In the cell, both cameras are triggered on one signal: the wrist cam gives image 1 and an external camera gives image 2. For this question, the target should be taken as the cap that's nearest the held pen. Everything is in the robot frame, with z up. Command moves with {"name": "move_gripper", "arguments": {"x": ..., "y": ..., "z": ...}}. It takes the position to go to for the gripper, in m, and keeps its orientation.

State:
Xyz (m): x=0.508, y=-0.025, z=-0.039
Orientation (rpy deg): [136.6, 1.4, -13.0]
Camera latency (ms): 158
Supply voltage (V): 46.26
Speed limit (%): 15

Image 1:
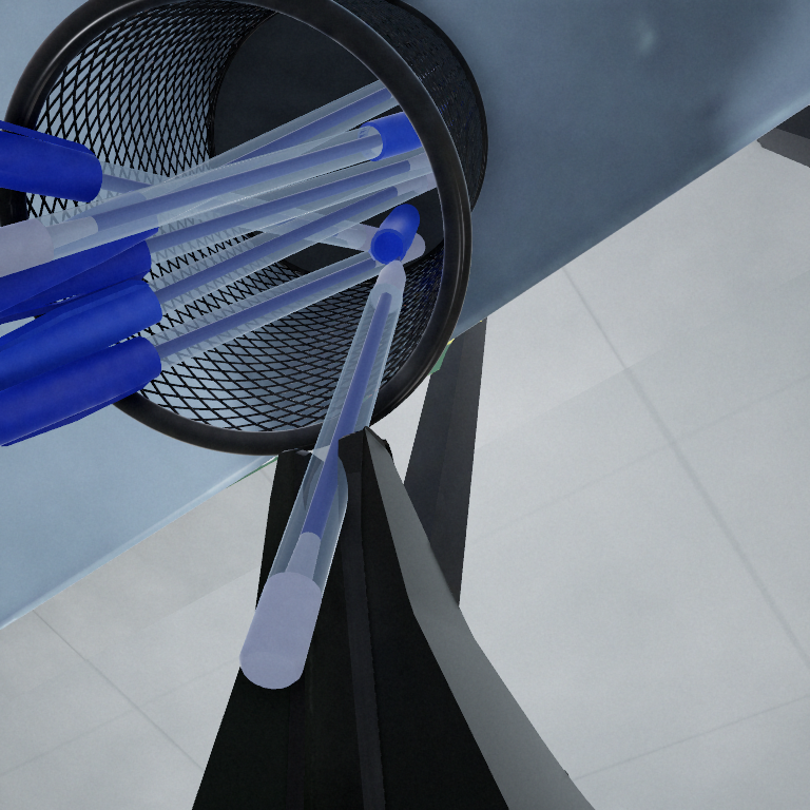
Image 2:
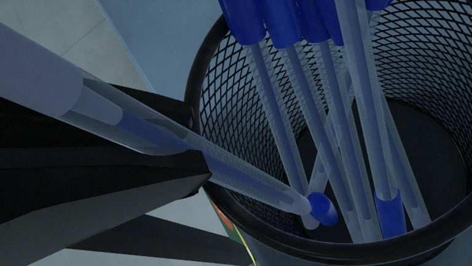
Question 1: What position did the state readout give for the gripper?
x=0.508, y=-0.025, z=-0.039
